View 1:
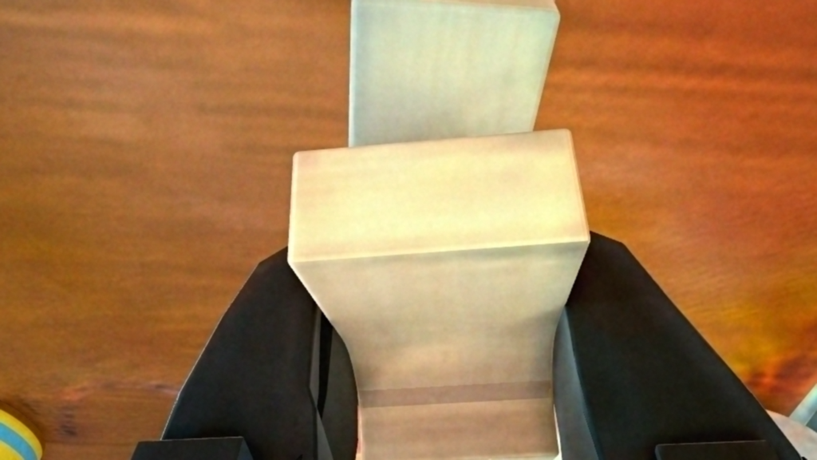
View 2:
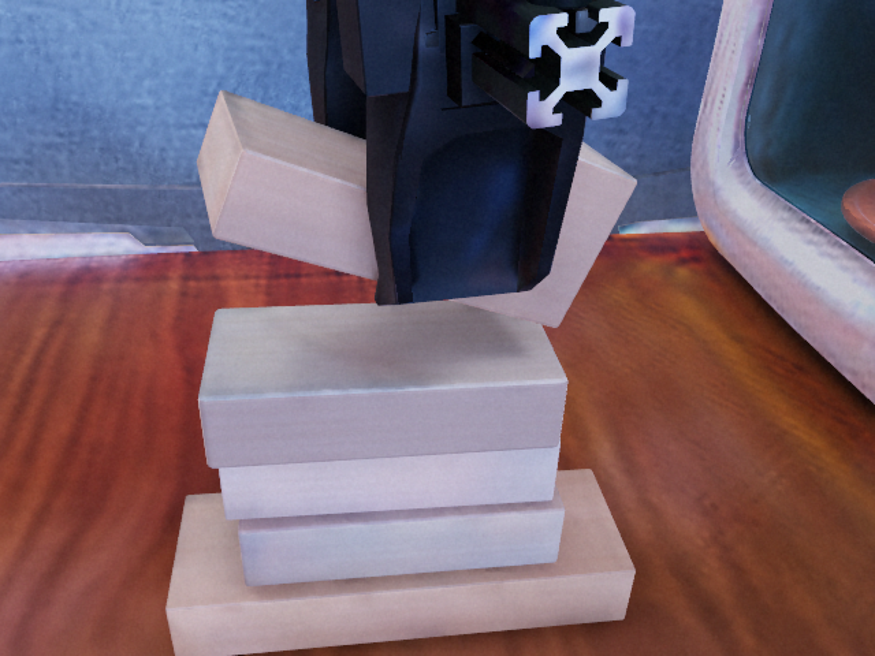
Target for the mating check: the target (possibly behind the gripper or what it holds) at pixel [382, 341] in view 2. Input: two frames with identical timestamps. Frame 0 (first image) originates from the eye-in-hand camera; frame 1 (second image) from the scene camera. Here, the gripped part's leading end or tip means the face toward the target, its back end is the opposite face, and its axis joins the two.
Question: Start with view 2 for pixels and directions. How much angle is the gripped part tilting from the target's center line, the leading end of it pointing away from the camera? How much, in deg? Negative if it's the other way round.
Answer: -6
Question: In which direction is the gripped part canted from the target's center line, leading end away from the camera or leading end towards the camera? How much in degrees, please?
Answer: towards, 6°
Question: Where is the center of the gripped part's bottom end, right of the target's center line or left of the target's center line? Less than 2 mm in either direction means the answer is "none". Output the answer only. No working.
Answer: none
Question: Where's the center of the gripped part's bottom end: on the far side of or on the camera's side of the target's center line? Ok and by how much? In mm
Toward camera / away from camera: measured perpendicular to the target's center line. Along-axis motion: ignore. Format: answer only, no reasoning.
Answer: far side, 0.8 mm
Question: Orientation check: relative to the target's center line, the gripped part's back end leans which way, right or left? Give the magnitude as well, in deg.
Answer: right, 22°
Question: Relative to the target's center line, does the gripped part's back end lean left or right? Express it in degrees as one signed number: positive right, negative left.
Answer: 22
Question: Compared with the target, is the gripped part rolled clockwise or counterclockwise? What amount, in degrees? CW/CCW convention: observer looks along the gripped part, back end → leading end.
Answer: counterclockwise, 11°
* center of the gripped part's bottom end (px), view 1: (443, 251)
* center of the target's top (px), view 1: (434, 181)
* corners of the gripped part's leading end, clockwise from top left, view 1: (291, 149), (571, 124), (528, 309), (374, 319)
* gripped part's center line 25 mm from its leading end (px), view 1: (454, 425)
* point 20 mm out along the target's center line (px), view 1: (438, 262)
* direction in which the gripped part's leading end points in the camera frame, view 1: [-0.03, -0.90, 0.44]
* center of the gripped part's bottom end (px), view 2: (379, 248)
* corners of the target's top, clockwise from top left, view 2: (212, 304), (531, 293), (572, 382), (194, 401)
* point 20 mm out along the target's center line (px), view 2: (382, 239)
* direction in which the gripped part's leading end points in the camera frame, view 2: [-0.40, 0.84, 0.37]
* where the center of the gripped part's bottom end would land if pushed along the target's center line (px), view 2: (379, 338)
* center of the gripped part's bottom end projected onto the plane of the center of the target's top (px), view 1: (439, 179)
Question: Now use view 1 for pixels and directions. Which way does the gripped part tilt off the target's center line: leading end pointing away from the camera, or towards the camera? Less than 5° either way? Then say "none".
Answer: towards
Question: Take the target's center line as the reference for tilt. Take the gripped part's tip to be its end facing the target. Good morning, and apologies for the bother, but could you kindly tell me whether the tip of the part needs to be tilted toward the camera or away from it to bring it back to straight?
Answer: Away
